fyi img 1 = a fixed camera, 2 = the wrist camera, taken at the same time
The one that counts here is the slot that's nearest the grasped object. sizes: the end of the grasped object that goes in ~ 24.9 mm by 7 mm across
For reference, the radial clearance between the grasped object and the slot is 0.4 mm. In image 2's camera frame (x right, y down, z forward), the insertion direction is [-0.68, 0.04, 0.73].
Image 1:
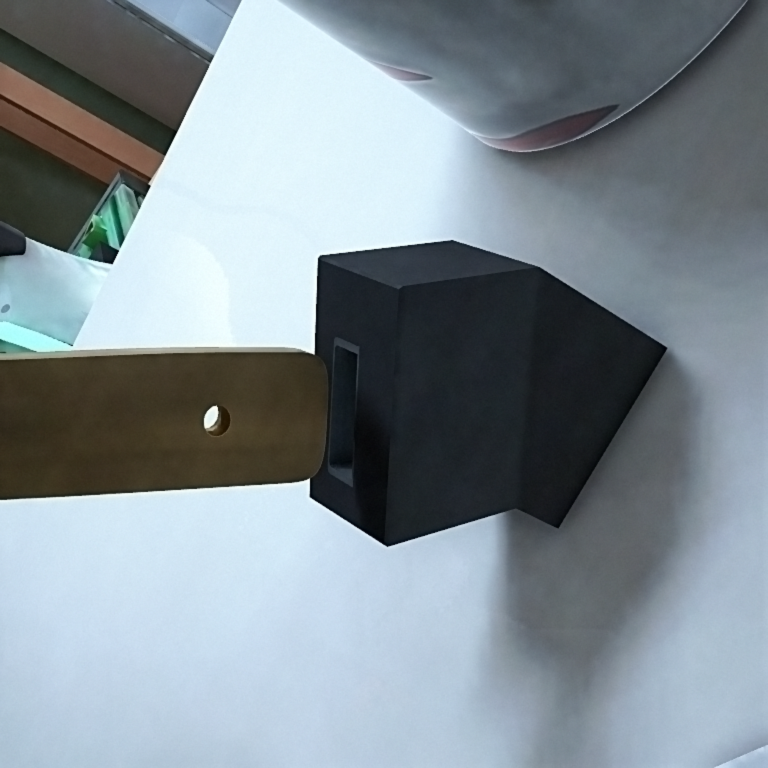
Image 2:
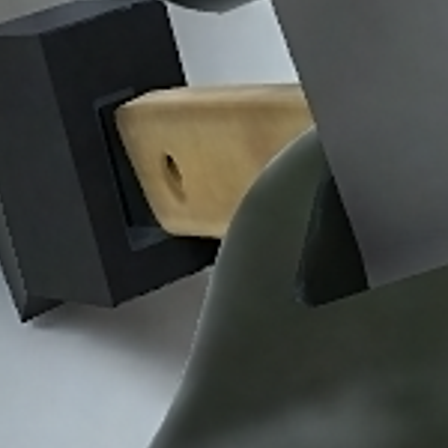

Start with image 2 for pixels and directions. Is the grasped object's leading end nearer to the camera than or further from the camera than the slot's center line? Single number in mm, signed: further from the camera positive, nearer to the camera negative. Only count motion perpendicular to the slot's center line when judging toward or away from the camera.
0.3
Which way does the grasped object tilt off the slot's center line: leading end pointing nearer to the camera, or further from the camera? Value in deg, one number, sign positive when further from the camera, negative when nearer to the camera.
11
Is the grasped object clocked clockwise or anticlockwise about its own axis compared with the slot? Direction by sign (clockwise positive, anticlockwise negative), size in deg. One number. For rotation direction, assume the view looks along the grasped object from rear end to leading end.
-7
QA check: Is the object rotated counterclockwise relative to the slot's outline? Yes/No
Yes
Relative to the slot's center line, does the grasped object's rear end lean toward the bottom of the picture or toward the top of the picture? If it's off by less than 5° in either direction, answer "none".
none
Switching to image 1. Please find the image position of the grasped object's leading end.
[319, 413]
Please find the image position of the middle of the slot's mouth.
[342, 411]
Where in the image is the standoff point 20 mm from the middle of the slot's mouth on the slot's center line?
[254, 430]
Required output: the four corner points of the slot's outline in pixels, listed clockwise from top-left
[334, 343], [357, 354], [351, 479], [329, 465]
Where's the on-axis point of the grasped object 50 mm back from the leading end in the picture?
[55, 423]
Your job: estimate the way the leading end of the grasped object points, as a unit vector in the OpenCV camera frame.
[0.88, -0.02, 0.48]
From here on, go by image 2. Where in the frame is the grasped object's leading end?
[150, 164]
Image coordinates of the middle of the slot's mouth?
[132, 169]
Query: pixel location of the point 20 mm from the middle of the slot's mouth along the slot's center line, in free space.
[188, 173]
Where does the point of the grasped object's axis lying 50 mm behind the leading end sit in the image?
[249, 165]
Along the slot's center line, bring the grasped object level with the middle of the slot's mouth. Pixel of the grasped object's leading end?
[134, 163]
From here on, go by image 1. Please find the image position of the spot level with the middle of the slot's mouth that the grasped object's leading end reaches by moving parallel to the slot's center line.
[345, 408]
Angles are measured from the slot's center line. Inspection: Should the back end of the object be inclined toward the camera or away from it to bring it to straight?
The back end should be inclined 7° toward the camera.
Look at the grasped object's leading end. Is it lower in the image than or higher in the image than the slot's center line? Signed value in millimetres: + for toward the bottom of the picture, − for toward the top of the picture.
-0.5
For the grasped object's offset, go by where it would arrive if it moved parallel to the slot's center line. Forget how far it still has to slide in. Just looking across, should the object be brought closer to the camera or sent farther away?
farther away
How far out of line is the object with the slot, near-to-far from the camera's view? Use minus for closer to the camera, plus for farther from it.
-1.0 mm
